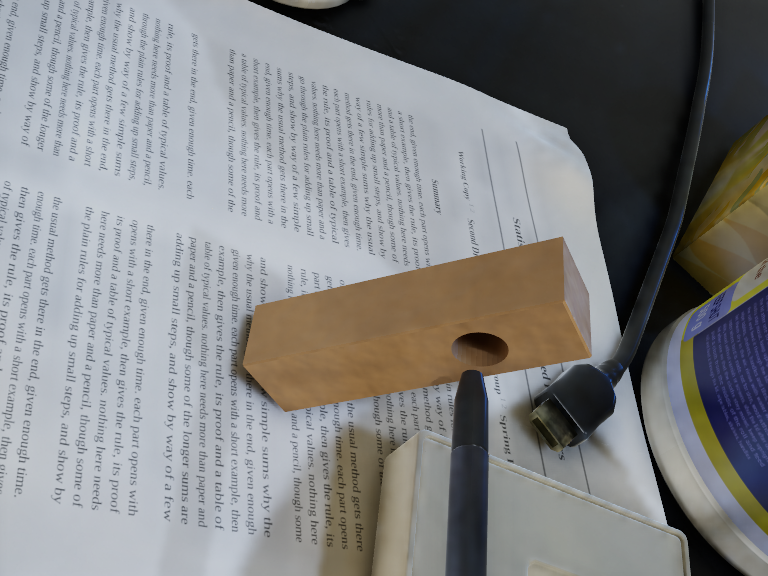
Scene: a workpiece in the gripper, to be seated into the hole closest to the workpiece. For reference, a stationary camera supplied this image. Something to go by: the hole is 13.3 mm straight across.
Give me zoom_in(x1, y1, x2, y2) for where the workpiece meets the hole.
zoom_in(390, 290, 570, 470)
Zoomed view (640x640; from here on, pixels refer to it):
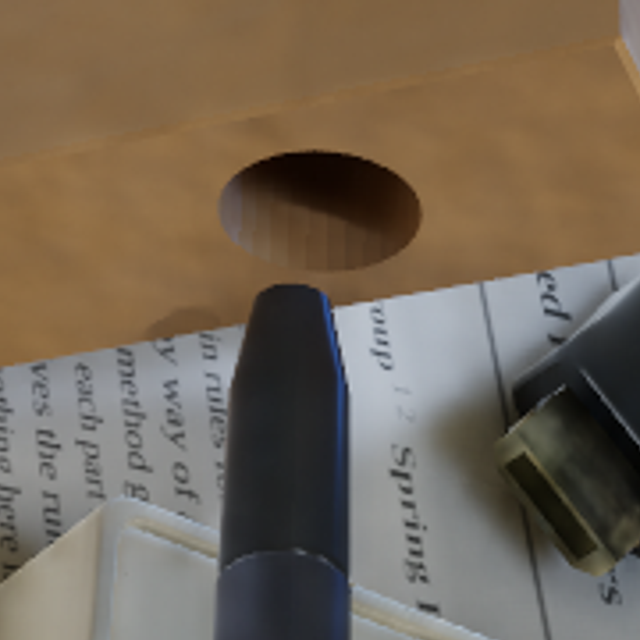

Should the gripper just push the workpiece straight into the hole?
Yes. It's lined up and straight, so guide it straight in.

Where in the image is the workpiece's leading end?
(292, 293)

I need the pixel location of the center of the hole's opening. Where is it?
(319, 212)

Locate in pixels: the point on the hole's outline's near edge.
(322, 150)

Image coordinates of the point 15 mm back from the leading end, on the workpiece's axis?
(286, 491)

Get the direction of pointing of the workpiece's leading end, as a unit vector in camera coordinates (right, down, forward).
[0.08, -0.77, 0.63]

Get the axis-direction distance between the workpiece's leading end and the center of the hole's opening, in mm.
5.5 mm

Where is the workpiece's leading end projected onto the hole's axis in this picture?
(316, 281)

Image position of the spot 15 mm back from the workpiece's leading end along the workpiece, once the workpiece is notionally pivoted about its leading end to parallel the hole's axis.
(283, 491)

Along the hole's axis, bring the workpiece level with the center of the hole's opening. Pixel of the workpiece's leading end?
(295, 224)
